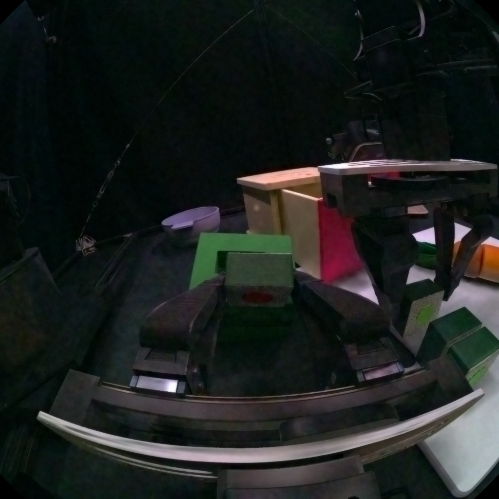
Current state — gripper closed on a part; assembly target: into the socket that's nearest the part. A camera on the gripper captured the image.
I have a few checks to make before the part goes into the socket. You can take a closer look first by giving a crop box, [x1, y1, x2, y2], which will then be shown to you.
[190, 230, 330, 370]
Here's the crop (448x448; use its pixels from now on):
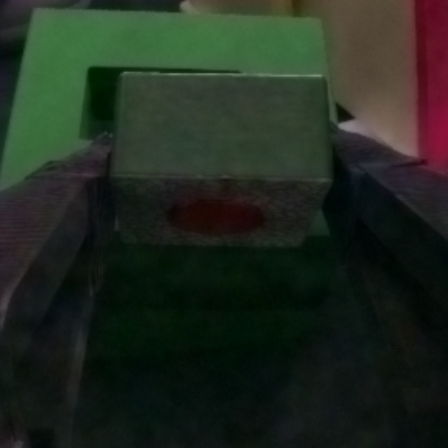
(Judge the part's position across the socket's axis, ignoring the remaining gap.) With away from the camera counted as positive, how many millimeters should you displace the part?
26.9 mm
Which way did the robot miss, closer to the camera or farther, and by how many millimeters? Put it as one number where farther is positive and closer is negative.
-26.9 mm
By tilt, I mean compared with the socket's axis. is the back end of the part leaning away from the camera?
no
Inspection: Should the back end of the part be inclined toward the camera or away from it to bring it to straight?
The back end should be inclined 11° away from the camera.
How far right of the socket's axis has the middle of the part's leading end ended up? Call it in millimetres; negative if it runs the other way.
12.0
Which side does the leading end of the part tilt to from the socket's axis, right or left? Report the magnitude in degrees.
Right, 1°
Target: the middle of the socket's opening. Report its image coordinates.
[164, 104]
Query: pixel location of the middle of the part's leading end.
[212, 198]
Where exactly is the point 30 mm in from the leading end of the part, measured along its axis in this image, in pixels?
[217, 140]
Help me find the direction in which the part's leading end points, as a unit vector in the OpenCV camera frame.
[-0.01, 0.51, 0.86]
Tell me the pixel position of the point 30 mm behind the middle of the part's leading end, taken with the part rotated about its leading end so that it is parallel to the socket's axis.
[222, 113]
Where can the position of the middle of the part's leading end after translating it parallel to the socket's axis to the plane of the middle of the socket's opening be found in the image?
[211, 205]
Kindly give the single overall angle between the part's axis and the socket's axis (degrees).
11°
